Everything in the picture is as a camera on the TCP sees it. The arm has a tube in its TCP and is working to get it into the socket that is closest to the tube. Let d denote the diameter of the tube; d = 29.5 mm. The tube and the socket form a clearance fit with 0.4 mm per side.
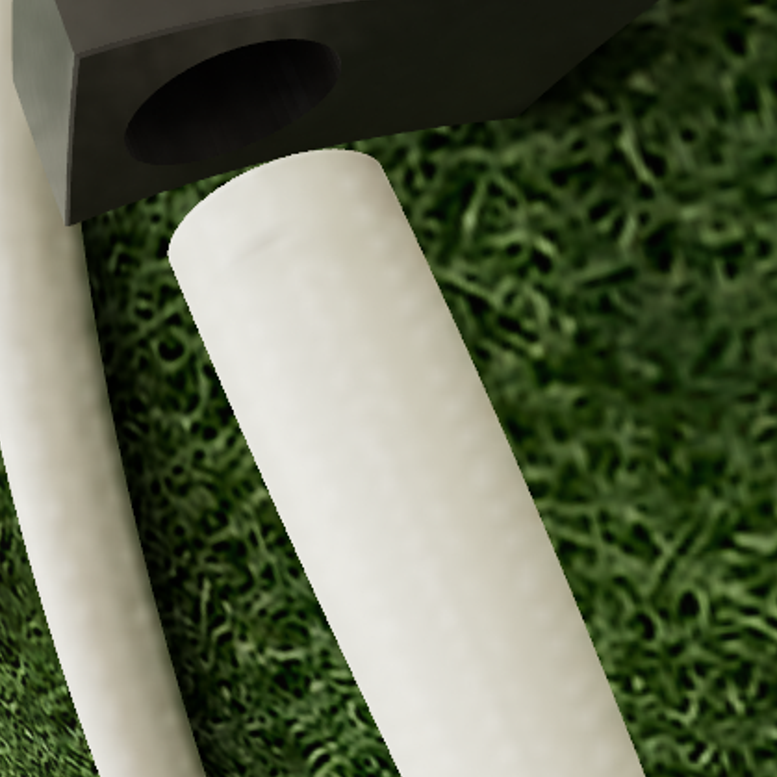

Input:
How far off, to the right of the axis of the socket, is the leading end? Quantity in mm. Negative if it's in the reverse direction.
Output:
-0.4
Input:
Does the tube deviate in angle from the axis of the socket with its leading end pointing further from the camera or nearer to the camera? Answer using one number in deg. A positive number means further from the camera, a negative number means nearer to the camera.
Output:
6
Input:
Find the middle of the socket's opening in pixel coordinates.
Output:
[233, 104]
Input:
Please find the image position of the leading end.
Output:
[276, 214]
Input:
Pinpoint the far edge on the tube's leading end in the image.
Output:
[292, 253]
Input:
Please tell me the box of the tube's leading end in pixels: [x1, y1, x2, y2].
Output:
[168, 147, 382, 275]
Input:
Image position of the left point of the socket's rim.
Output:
[128, 153]
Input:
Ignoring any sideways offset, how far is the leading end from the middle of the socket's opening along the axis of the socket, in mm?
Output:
19.9 mm
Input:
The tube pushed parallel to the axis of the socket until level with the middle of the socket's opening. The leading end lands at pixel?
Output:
[229, 104]
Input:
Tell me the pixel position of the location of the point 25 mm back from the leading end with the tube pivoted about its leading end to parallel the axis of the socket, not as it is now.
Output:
[342, 371]
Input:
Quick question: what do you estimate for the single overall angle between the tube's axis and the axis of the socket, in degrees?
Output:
7 deg
